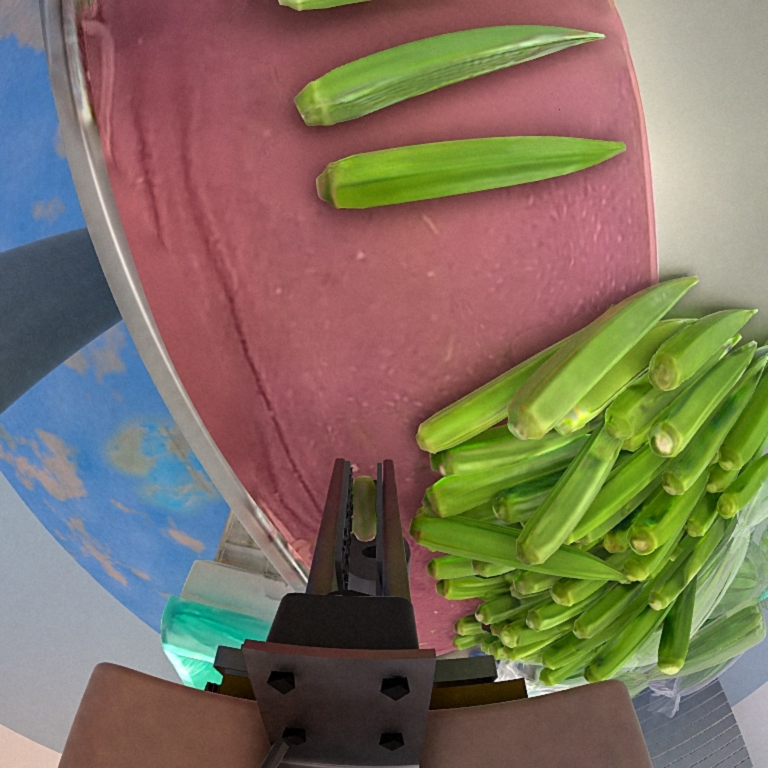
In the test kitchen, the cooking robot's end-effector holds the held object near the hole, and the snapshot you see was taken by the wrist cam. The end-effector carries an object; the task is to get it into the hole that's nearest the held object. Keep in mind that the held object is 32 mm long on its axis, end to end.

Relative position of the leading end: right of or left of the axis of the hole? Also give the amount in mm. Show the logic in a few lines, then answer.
Leading end at [365, 537], hole at [375, 551]
Gap along the axis ≈ 23.0 mm
Pushed straight in, it lands at [368, 565]
Its miss has a component of 7.8 px left
Scale that way ≈ 1.98 px/mm
Offset = 7.8 / 1.98 = 3.9 mm
Final answer: left, 3.9 mm

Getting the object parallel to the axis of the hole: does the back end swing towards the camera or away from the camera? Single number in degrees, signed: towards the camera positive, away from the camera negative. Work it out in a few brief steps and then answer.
If it were straight, the object would be seen about 38° from end-on
It's seen about 51° from end-on
Its back end leans 51 - 38 = 13° away from the camera, so its leading end points towards the camera
Final answer: 13

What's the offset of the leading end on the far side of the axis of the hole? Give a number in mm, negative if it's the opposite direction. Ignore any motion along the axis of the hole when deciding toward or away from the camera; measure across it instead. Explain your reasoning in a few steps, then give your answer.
Leading end at [365, 537], hole at [375, 551]
Gap along the axis ≈ 23.0 mm
Pushed straight in, it lands at [368, 565]
Its miss has a component of 12.5 px towards the camera
Scale that way ≈ 1.57 px/mm
Offset = 12.5 / 1.57 = 8.0 mm
Final answer: -8.0
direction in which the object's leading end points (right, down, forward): [0.04, 0.96, 0.28]
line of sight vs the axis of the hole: 36 degrees
